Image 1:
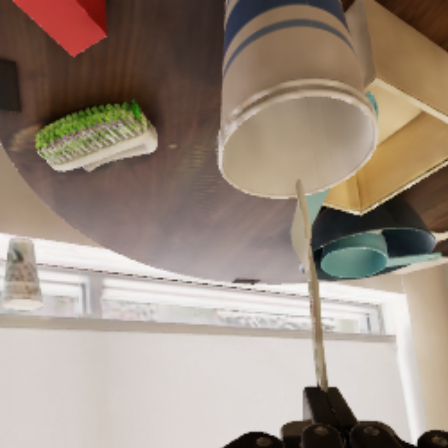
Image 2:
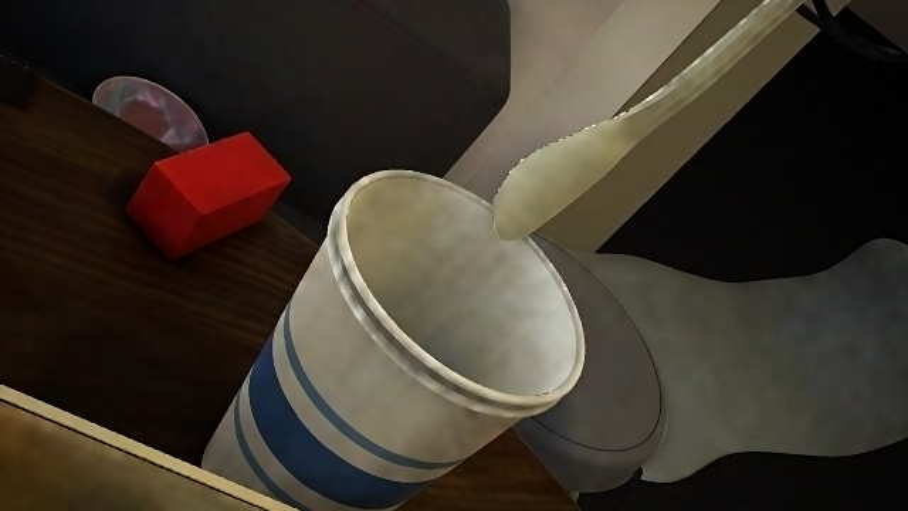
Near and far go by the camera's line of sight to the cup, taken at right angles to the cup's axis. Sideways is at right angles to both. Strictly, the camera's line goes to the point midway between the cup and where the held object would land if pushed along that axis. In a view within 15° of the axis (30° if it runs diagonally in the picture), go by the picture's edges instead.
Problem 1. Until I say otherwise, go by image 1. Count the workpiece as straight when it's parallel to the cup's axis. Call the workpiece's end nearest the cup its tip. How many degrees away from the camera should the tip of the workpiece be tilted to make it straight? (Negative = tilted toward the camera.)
-22°

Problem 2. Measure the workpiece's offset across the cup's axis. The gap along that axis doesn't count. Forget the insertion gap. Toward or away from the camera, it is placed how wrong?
Too far away from the camera

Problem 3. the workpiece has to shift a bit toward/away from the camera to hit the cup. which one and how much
toward, 3.9 mm
